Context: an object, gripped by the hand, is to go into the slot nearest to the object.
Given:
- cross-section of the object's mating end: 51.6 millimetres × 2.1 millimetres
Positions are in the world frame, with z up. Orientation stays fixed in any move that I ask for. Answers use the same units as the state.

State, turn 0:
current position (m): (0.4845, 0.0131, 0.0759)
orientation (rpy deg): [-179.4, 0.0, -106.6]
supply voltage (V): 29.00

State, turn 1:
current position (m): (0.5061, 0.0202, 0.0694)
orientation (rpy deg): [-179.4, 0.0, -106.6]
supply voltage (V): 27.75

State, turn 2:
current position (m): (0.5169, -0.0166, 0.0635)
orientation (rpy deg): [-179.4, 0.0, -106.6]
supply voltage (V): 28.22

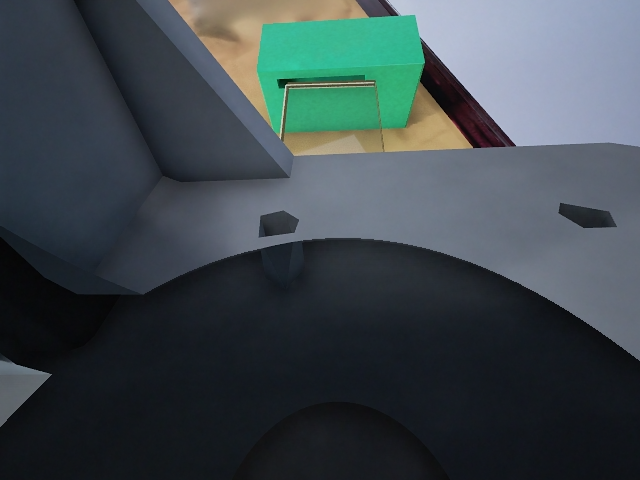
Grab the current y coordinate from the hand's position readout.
-0.0166 m

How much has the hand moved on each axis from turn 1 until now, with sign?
(0.0108, -0.0368, -0.0059)
